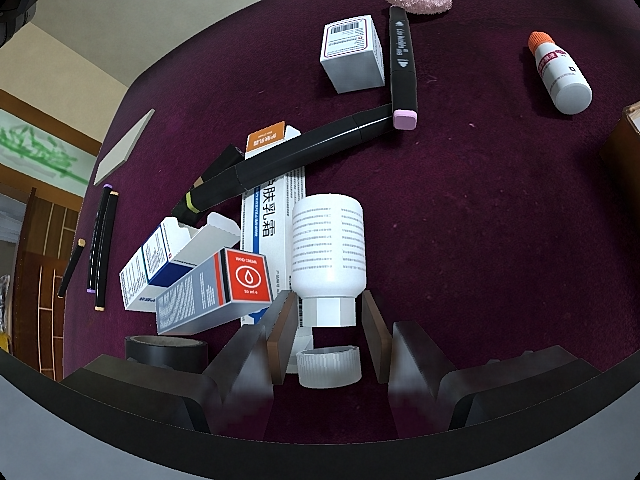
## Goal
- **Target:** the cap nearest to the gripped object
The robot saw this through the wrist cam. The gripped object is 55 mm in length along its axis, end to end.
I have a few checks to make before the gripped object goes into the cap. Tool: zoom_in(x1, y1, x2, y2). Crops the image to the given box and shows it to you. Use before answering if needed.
zoom_in(240, 120, 490, 370)
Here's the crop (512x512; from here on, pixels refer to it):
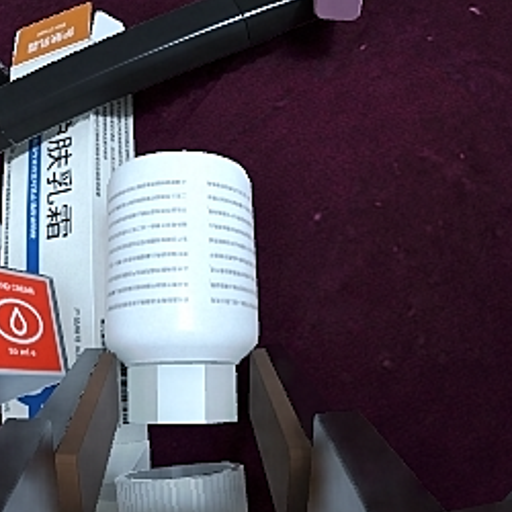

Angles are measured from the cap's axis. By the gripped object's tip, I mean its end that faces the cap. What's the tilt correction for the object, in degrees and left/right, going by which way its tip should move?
5° right

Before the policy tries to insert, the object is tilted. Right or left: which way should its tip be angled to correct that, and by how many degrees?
Right, 5 degrees

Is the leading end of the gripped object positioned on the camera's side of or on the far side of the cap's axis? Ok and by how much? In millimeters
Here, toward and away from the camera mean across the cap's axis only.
Can't tell exactly from this view: probably between 21.0 mm to the camera's side and 2.0 mm to the camera's side. A closer look or another angle would help.
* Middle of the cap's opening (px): (179, 471)
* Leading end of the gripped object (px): (182, 421)
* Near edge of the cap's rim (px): (179, 477)
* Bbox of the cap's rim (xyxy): [123, 463, 234, 479]
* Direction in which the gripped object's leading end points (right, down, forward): [0.01, 0.96, -0.28]
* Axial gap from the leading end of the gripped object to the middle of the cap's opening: 11.6 mm
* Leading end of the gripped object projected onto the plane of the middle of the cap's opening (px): (188, 475)
